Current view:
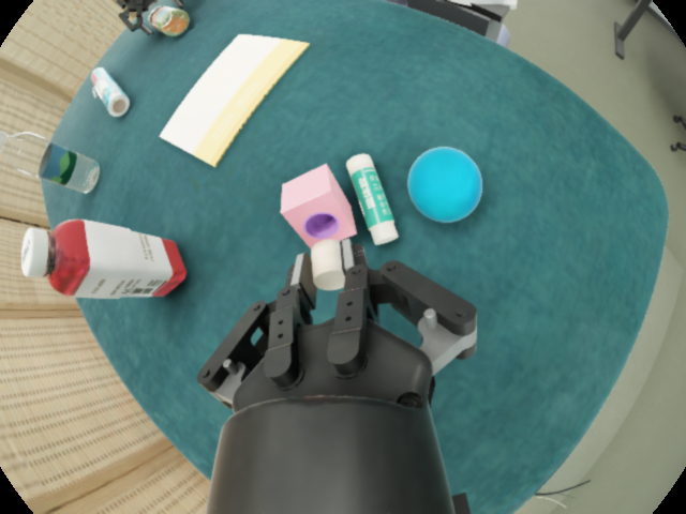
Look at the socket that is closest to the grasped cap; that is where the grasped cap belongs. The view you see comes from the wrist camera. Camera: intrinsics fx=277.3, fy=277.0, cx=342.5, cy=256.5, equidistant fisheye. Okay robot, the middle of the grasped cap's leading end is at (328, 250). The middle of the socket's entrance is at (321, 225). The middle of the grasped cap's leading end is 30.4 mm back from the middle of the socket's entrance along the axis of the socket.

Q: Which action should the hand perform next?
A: Swing the grasped cap's back end 2° towards the camera, pivoting on its leading end. Move the grasped cap 3.1 mm left and 3.7 mm away from the camera. Then slide it straight in.

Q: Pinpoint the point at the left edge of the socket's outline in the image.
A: (305, 227)

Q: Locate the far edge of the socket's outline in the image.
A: (322, 237)

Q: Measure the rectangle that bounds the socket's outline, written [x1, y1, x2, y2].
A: [305, 213, 337, 237]

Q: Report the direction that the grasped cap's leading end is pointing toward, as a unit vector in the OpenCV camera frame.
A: [-0.13, -0.78, 0.61]

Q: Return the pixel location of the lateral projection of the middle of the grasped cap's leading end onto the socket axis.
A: (324, 254)

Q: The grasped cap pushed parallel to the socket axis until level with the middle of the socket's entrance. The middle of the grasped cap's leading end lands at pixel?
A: (325, 222)
